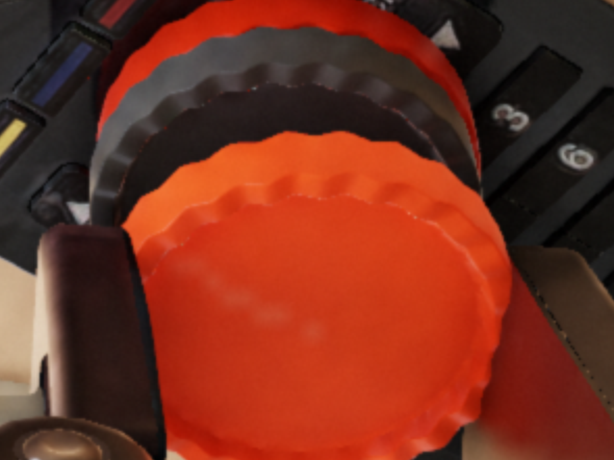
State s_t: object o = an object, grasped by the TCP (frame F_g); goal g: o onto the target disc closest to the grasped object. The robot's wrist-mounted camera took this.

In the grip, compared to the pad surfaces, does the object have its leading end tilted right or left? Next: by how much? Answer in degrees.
0°
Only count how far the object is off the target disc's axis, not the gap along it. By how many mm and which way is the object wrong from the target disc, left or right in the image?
1 mm right
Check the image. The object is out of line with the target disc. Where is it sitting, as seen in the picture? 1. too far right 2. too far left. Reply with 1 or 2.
1
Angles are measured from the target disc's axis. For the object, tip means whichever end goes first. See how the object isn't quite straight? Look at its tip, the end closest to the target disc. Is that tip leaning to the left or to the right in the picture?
Left
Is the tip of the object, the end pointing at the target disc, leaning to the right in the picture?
No
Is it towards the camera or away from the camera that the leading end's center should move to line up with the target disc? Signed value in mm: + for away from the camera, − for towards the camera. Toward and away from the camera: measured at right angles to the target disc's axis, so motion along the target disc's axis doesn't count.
0
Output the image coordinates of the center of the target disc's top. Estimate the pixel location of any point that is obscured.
(283, 224)
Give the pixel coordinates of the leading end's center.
(299, 290)
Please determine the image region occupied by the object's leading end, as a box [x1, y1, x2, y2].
[97, 128, 507, 434]
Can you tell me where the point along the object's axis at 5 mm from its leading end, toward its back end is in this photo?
(307, 331)
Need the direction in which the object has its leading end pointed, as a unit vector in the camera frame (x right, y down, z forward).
[0.05, -0.58, 0.82]
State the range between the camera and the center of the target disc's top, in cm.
17.7 cm
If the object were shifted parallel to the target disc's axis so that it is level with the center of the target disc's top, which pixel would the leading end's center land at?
(292, 222)
